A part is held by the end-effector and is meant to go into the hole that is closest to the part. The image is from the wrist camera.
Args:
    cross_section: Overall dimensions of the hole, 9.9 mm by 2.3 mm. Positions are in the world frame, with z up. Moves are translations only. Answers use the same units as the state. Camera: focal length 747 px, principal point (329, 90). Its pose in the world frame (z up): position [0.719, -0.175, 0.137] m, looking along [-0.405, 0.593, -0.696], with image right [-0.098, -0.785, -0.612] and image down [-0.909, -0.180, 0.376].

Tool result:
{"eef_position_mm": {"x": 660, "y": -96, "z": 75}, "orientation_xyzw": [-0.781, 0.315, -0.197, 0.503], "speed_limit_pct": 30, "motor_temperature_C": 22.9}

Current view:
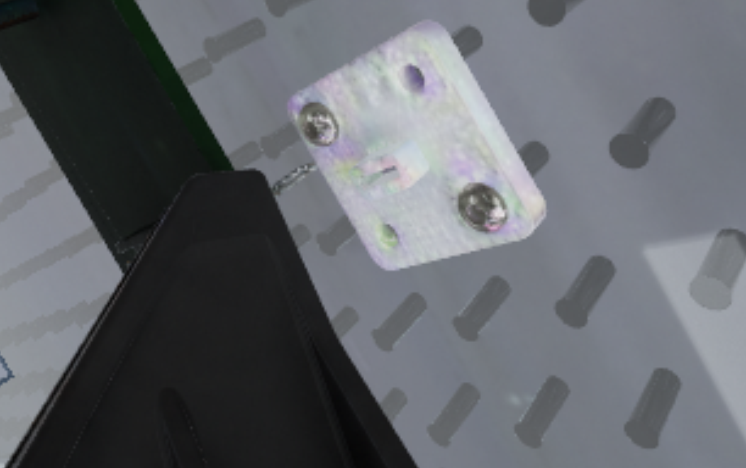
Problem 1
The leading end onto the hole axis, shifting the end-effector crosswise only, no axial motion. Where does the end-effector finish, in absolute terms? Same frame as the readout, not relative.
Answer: {"x": 655, "y": -103, "z": 75}
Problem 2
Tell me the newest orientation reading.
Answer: [-0.781, 0.315, -0.197, 0.503]
